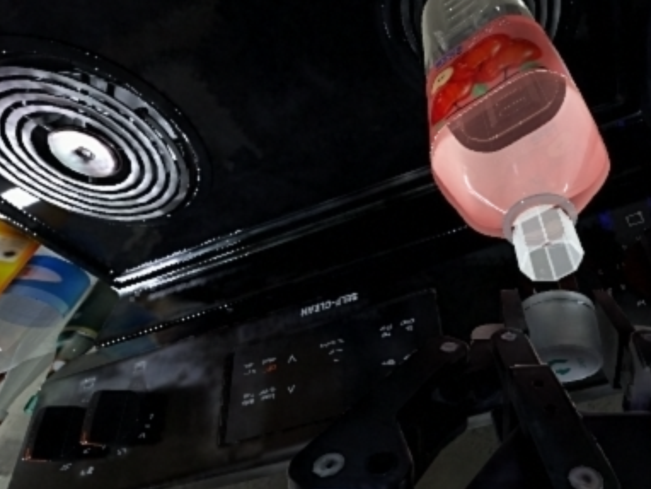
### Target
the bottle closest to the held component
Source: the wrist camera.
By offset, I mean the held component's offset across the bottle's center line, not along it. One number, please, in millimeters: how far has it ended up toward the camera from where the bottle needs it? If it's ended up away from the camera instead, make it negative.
-14.2 mm
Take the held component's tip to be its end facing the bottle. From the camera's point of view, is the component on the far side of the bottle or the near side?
The far side
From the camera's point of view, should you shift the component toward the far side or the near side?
The near side
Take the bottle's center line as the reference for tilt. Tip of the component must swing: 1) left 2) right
1
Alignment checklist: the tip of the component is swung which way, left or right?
right
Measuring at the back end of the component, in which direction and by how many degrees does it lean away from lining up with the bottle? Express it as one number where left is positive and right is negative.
+6°
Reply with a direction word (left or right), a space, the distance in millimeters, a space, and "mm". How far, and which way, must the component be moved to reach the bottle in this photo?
right 4.5 mm
